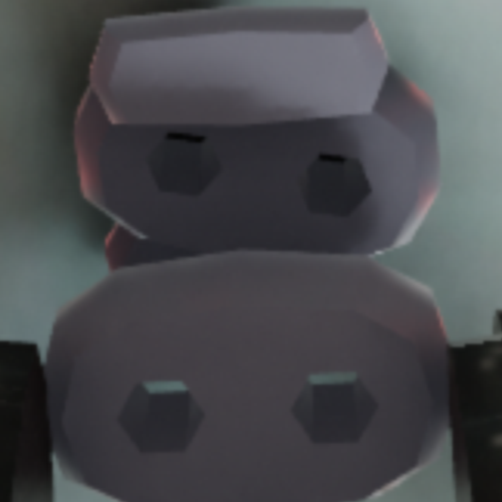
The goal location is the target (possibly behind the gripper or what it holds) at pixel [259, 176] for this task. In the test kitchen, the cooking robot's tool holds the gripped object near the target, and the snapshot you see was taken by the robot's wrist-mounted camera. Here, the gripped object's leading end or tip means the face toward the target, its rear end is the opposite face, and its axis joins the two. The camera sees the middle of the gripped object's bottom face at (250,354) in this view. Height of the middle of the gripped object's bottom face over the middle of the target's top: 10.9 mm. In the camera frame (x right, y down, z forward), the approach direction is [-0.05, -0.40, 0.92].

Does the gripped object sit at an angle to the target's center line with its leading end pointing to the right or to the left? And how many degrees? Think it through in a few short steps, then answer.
Leading end at (250,354)
10 mm back along its center line: (247,437)
If it were straight, that would be at (248,462)
The difference has a component of 1.9 px to the left
At about 19.78 px/mm, that's 1.9 / 19.78 = 0.1 mm
Its rear end leans asin(0.1 / 10) = 1° that way, so its leading end points to the right
Answer: 1° right
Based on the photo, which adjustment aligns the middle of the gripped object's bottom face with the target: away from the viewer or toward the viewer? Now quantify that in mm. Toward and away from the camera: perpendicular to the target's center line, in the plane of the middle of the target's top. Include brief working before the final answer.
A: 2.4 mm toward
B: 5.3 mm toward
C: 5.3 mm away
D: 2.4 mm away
Leading end at (250,354), target at (259,176)
Gap along the axis ≈ 10.9 mm
Pushed straight on, it lands at (251,254)
Its miss has a component of 78.4 px away from the viewer
Scale that way ≈ 14.7 px/mm
Offset = 78.4 / 14.7 = 5.3 mm
Answer: B
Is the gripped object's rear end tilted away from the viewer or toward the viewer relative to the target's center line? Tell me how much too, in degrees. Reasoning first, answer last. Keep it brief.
If it were straight, the gripped object would be seen about 33° from end-on
It's seen about 25° from end-on
Its rear end leans 33 - 25 = 8° toward the viewer, so its leading end points away from the viewer
Answer: 8° toward
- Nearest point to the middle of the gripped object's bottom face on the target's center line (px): (259,270)
